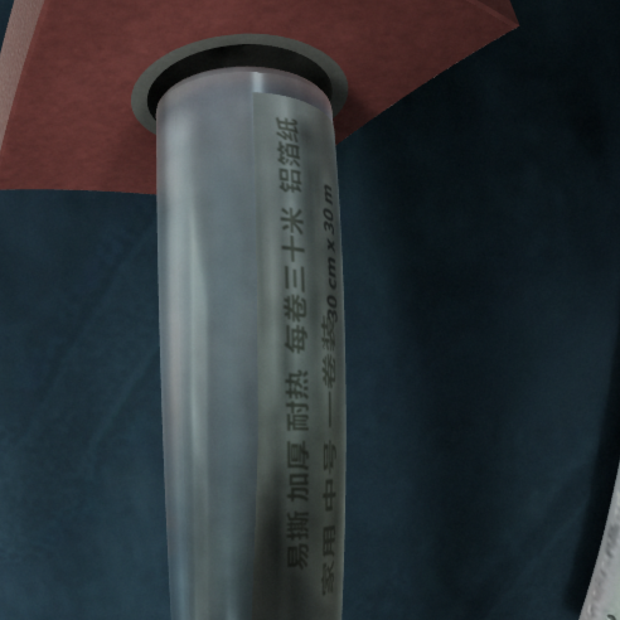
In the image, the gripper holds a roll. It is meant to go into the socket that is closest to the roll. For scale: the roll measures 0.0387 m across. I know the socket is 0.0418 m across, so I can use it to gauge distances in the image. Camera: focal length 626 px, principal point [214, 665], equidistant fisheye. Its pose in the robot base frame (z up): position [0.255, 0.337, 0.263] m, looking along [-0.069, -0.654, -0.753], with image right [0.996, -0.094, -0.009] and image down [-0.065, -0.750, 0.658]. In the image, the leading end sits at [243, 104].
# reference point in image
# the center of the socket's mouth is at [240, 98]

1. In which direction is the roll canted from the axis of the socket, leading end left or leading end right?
Right
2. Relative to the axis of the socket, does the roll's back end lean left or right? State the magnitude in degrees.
Left, 4 degrees
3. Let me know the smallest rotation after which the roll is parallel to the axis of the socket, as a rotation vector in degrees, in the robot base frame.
[-6, 2, 3]
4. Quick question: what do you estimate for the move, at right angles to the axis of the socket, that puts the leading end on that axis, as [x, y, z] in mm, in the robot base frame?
[-0.4, -1.2, -2.3]
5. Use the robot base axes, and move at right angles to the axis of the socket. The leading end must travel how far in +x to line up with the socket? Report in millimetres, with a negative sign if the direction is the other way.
0
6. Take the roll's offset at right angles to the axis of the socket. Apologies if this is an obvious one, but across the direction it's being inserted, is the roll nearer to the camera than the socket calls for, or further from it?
nearer
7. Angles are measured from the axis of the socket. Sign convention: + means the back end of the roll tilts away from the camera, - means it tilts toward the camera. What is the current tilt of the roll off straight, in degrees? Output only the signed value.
+6
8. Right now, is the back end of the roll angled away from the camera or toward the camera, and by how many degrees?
Away from the camera, 6 degrees
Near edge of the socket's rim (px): [232, 44]
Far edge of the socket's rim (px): [246, 142]
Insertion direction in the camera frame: [-0.08, -0.96, -0.25]
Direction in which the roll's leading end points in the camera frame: [-0.02, -0.94, -0.35]
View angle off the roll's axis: 59 degrees
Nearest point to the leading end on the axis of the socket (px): [242, 110]
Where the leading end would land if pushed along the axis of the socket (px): [242, 92]
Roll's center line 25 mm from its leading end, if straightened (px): [254, 191]
